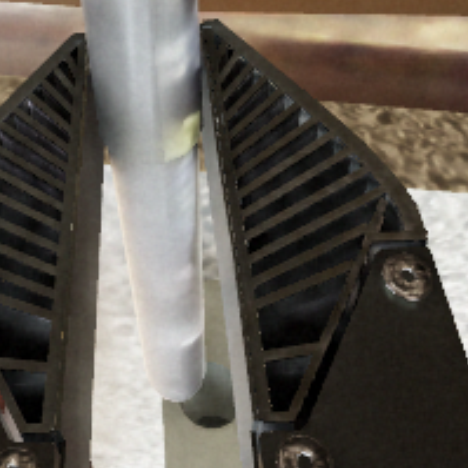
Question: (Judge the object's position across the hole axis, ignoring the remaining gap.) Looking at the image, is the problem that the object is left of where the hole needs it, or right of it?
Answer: It's left of it.
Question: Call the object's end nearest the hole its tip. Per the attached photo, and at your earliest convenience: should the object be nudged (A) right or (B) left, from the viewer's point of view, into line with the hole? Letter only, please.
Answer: A
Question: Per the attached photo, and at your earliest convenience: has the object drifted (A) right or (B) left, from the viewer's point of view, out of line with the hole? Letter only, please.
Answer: B
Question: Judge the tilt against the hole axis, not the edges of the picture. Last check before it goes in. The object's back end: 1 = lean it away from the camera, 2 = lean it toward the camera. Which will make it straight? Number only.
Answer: 1
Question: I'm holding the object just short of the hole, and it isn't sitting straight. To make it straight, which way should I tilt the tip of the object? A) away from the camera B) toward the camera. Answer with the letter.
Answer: B
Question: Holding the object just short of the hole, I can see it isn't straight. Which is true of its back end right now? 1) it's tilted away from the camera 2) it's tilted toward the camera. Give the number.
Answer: 2
